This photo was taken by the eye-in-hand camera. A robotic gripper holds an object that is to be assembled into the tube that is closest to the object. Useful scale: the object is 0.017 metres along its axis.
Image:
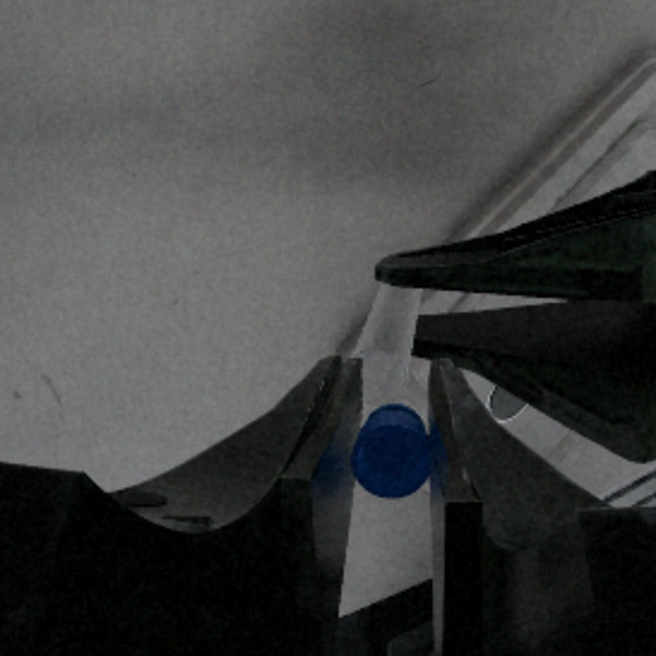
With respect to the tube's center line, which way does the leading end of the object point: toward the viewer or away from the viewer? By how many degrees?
8° away

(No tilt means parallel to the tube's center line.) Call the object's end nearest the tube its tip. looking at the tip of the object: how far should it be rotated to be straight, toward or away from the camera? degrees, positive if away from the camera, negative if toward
-8°

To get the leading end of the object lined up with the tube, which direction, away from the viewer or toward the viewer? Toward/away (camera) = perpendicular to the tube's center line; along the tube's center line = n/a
toward

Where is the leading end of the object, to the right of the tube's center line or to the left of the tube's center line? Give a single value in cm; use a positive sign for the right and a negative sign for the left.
0.56

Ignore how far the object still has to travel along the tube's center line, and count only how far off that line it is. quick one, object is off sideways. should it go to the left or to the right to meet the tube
to the left

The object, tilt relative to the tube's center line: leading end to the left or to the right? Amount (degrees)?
1° left

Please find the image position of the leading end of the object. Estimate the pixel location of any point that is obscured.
[394, 429]

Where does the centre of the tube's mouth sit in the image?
[376, 377]

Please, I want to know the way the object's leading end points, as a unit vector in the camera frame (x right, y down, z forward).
[0.04, -0.06, 1.00]

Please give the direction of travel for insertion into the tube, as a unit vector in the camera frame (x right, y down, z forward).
[0.08, -0.20, 0.98]

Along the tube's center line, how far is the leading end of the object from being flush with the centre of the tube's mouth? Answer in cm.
1.56 cm

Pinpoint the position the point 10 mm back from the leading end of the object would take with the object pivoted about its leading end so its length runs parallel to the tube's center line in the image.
[389, 455]

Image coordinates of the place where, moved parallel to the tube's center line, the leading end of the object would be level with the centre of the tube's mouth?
[401, 395]
